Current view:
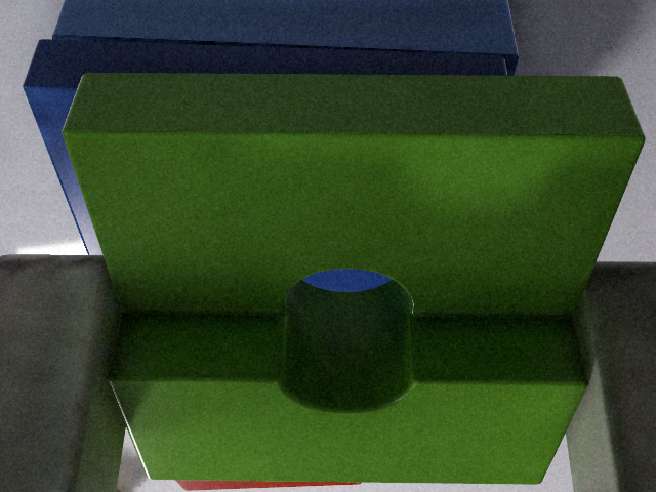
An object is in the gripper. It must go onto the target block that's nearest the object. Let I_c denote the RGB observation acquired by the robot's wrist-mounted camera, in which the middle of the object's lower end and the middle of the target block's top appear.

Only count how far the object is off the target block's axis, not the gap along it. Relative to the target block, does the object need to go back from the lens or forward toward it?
Back from the lens, 23 mm.

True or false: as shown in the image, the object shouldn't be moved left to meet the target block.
False

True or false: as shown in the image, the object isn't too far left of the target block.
True

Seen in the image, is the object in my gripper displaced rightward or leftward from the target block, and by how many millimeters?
Rightward, 11 mm

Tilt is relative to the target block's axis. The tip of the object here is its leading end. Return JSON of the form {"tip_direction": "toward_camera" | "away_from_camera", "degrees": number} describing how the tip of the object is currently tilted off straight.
{"tip_direction": "away_from_camera", "degrees": 6}

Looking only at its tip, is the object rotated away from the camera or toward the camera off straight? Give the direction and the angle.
Away from the camera, 6°

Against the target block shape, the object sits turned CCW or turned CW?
CCW

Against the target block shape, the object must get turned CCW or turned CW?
CW
